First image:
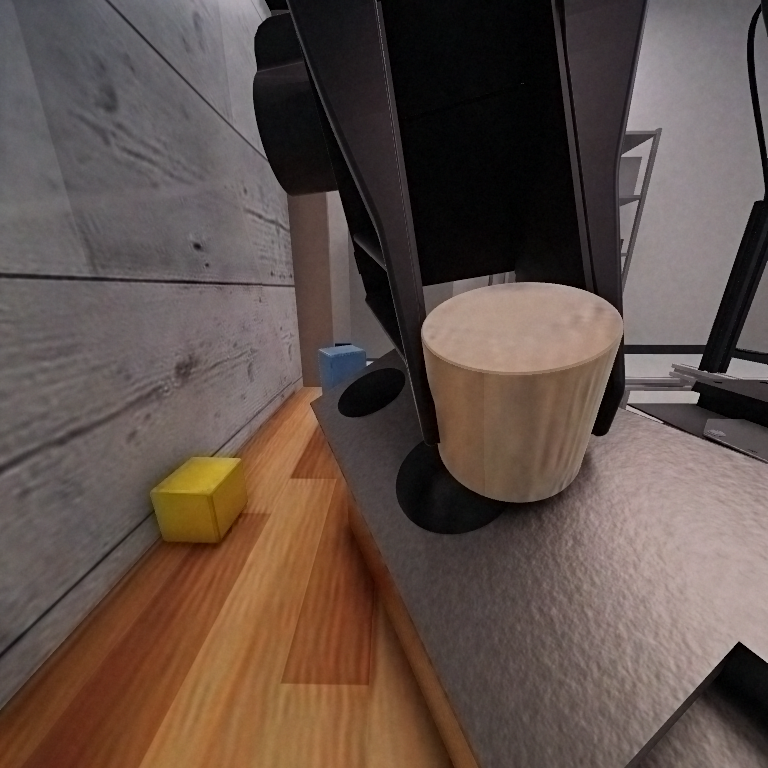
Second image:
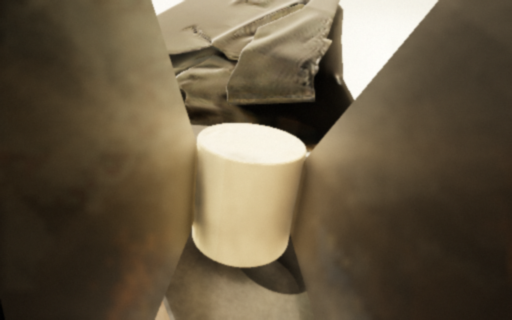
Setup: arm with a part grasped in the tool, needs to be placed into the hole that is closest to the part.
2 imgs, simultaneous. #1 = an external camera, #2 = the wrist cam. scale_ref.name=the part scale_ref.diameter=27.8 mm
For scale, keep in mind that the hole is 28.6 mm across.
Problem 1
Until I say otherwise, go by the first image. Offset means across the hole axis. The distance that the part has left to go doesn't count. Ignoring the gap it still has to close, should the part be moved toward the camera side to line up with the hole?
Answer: No

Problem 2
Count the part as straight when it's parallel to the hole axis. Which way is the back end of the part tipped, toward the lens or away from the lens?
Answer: Toward the lens

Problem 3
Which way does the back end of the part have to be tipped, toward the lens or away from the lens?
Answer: Away from the lens

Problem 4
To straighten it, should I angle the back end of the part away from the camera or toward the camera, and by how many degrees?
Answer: Away from the camera, 5 degrees

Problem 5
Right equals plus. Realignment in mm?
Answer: -13 mm

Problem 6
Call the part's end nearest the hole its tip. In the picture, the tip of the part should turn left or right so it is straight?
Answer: right

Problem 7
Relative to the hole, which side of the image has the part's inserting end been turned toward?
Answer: Left
